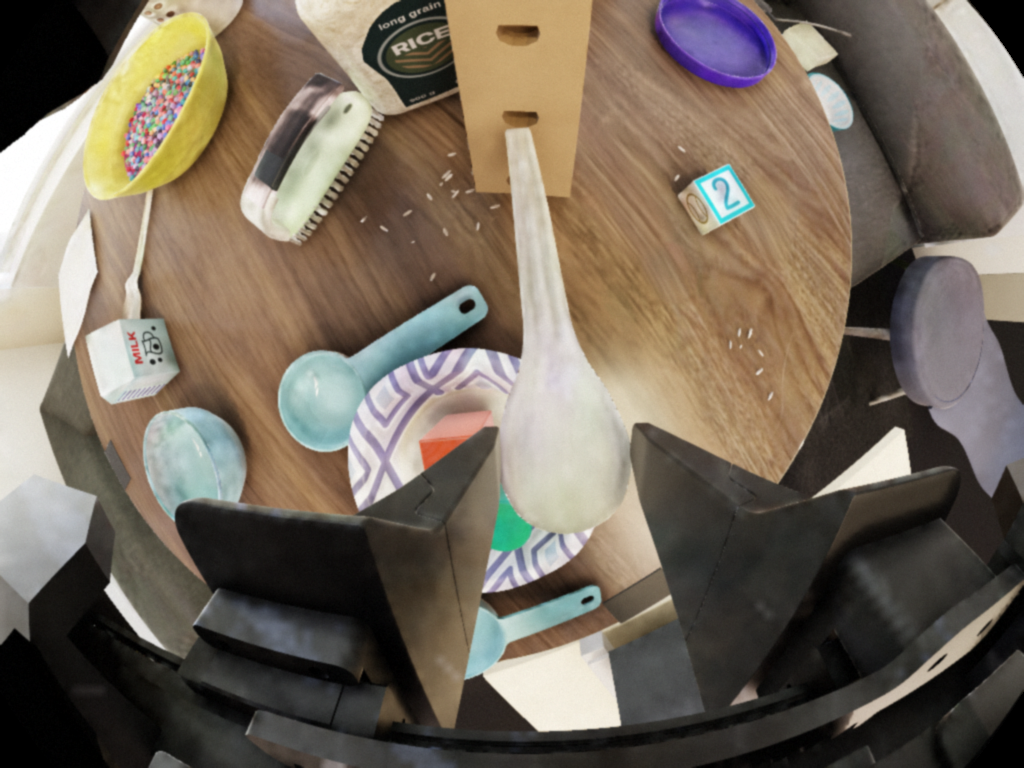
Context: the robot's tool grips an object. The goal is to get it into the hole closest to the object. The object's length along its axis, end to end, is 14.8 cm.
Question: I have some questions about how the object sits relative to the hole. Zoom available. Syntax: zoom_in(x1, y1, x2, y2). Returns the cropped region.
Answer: zoom_in(470, 100, 580, 210)
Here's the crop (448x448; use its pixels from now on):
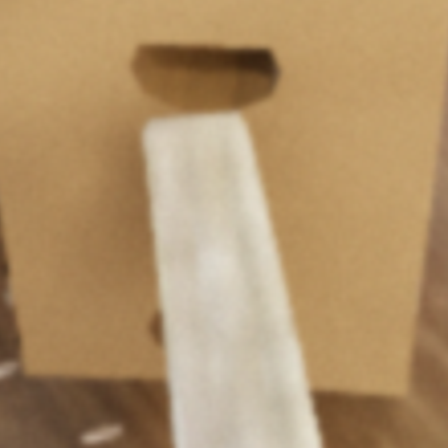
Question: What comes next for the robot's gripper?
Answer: Tilt the object's tail end 11° to the left, pivoting on its leading end. Then slide it straight in.
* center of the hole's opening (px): [205, 79]
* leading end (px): [194, 127]
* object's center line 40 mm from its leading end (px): [244, 420]
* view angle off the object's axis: 41°
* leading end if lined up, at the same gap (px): [198, 126]
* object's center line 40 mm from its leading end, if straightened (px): [151, 420]
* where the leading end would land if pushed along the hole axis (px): [201, 80]
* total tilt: 11°
